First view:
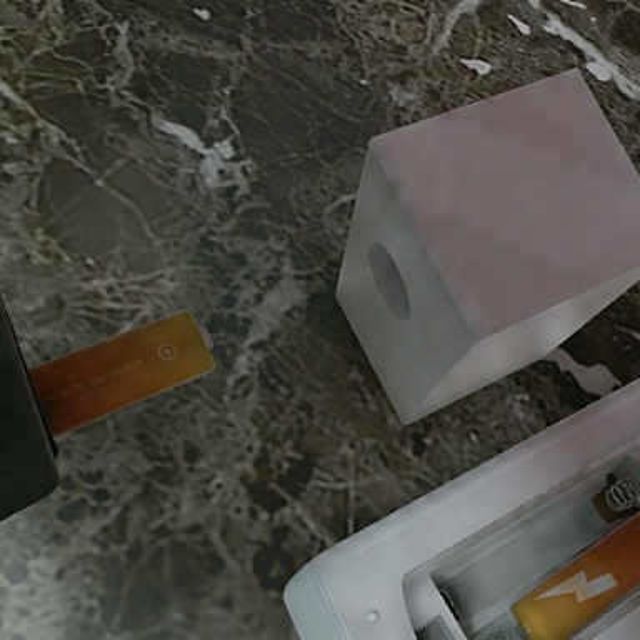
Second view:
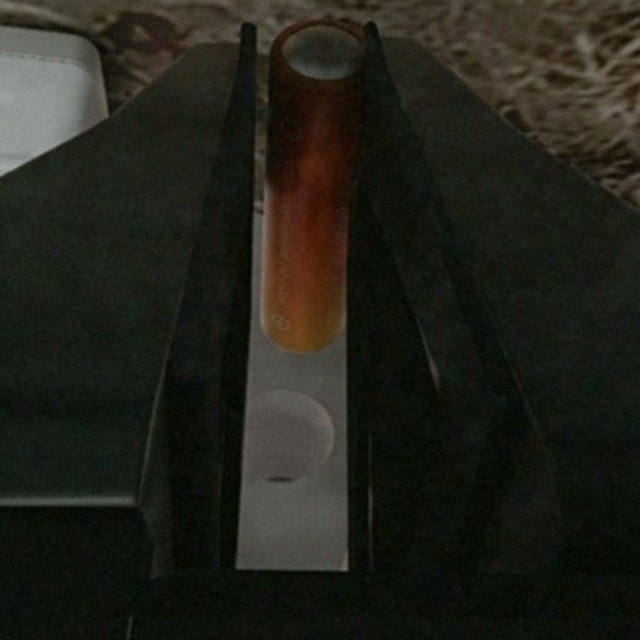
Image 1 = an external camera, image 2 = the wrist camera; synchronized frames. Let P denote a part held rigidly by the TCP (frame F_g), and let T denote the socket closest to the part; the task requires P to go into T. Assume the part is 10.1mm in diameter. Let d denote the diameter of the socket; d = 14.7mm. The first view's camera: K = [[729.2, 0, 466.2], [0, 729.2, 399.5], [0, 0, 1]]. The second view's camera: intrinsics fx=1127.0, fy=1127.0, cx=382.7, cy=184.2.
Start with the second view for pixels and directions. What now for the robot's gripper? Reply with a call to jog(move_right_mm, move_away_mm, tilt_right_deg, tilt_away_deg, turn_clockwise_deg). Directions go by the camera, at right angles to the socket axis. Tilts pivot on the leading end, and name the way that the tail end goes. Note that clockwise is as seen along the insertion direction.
jog(-1.9, 2.4, -1, 0, 0)
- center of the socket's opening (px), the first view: (388, 281)
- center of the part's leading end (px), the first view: (209, 336)
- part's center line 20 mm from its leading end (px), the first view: (75, 389)
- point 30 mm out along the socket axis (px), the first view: (217, 353)
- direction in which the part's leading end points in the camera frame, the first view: [0.85, -0.41, 0.32]
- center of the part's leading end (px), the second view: (302, 326)
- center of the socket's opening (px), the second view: (282, 434)
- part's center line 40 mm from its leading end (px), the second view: (322, 79)
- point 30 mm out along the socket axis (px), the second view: (287, 308)
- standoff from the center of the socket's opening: 30 mm
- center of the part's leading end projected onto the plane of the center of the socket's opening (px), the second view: (294, 450)
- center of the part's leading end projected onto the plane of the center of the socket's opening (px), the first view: (383, 264)
